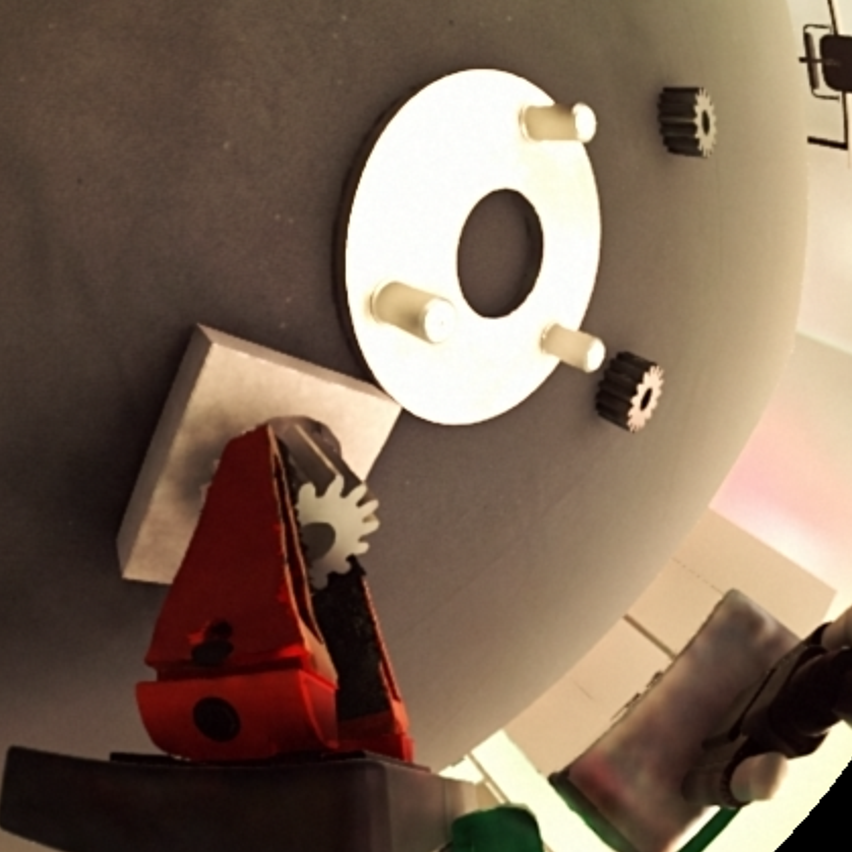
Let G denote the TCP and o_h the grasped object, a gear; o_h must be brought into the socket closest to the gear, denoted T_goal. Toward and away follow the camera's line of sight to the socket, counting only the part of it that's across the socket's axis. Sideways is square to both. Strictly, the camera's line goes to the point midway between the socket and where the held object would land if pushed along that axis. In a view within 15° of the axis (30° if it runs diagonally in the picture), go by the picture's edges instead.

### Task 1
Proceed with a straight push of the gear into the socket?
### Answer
No. Tilt the gear's tail end 4° closer to the camera, pivoting on its leading end. Move the gear 4.1 mm right and 5.5 mm farther from the camera. Then guide it straight in.
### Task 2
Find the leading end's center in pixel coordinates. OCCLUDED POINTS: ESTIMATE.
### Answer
(269, 487)
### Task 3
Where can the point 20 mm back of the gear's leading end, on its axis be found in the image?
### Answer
(298, 531)
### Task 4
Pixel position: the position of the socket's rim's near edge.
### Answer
(248, 428)
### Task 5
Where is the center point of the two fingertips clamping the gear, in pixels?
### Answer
(283, 499)
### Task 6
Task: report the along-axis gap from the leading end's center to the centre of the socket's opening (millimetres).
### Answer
7.1 mm
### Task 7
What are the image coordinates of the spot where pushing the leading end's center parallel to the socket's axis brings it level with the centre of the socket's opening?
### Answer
(261, 474)
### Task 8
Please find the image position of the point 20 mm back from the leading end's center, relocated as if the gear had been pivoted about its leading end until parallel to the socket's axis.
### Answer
(296, 528)
